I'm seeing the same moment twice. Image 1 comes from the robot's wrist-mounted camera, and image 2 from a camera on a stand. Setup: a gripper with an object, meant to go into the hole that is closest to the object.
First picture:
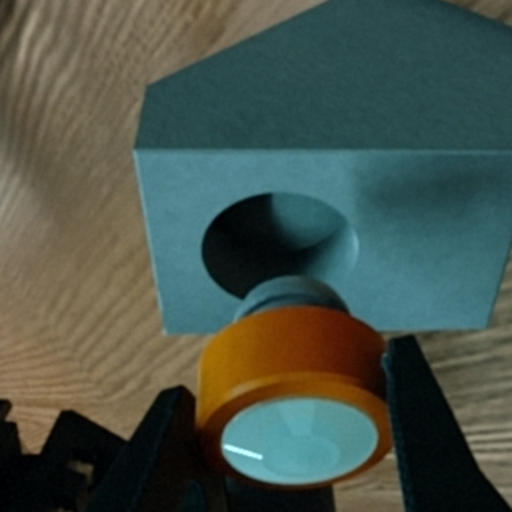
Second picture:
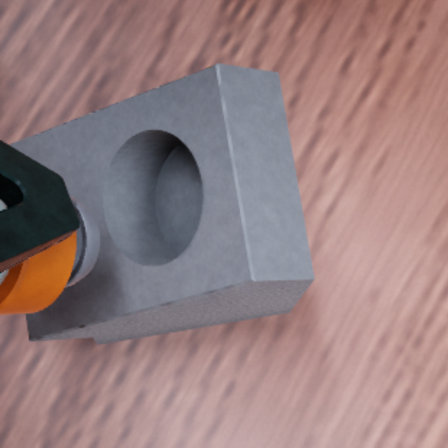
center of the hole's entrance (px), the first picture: (280, 253)
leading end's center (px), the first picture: (292, 310)
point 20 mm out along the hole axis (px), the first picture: (282, 323)
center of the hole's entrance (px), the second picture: (151, 198)
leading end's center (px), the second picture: (73, 241)
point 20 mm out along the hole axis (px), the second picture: (91, 196)
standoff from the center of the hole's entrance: 26.1 mm
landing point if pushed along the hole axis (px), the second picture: (153, 241)
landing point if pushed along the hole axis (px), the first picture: (288, 216)
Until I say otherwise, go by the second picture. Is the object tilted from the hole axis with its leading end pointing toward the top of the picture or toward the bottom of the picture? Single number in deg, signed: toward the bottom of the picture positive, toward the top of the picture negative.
0
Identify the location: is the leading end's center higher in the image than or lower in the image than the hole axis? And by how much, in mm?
10.4 mm lower
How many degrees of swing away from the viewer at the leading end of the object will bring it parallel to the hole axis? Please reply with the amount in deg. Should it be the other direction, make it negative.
1
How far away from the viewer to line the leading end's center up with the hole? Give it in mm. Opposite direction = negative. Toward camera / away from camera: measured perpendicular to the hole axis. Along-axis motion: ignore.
0.8
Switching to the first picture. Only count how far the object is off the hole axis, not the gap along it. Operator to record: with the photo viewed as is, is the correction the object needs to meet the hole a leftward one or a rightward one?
Leftward
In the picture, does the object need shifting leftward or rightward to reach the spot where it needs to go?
It needs shifting leftward.
